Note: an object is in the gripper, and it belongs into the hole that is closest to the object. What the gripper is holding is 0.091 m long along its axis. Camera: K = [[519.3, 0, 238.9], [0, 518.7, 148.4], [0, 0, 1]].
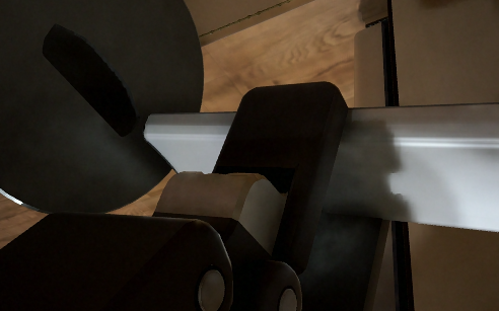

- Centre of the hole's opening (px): x=97, y=80
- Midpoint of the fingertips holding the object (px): x=327, y=149
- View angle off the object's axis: 47°
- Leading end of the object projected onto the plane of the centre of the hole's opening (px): x=162, y=153

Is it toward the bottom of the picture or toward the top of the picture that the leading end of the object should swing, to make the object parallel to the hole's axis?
Up

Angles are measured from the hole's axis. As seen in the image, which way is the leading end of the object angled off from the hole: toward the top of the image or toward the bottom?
bottom
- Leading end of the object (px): x=174, y=156
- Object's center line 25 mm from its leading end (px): x=249, y=159
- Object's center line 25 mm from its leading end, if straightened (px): x=237, y=172

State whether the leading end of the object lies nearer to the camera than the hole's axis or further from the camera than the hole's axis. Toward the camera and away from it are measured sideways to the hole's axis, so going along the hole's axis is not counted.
Further

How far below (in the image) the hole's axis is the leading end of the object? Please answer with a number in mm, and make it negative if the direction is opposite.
16

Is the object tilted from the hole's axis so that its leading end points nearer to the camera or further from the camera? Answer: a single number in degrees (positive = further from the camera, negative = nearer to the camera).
-9

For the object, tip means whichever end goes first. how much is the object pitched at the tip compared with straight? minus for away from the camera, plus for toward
+9°
